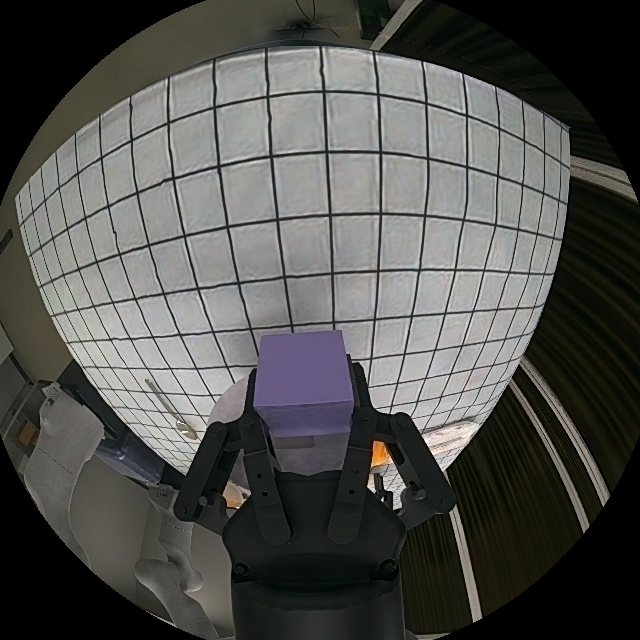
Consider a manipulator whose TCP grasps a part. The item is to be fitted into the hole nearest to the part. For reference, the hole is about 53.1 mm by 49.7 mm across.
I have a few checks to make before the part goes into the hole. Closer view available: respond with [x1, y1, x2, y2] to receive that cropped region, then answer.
[170, 300, 410, 540]
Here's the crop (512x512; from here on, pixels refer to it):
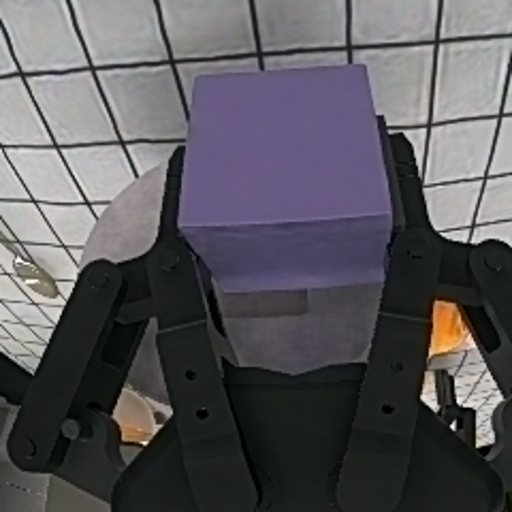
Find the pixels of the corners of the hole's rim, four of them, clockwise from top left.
[166, 203], [302, 196], [308, 314], [146, 317]
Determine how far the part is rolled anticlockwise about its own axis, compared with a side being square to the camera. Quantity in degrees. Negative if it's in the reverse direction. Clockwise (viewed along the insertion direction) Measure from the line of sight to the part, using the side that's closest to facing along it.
-6.6
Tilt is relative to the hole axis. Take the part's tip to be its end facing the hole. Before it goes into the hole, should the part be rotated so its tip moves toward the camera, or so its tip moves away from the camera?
It should be rotated so its tip moves toward the camera.
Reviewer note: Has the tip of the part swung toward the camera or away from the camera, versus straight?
The tip has swung 9.8° away from the camera.
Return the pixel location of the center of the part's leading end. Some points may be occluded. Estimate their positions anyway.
[300, 223]
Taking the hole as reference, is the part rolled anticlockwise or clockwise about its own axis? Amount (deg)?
0.4° clockwise
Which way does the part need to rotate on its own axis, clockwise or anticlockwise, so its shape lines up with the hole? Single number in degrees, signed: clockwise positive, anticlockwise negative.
-0.4
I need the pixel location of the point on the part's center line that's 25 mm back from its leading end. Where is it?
[293, 185]
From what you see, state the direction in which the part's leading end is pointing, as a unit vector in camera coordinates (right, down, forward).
[0.05, 0.73, 0.69]
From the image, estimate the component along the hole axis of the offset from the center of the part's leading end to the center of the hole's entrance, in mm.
13.2
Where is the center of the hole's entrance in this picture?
[228, 255]
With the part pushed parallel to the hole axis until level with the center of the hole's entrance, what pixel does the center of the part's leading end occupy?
[303, 245]
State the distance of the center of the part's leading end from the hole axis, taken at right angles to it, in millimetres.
26.4
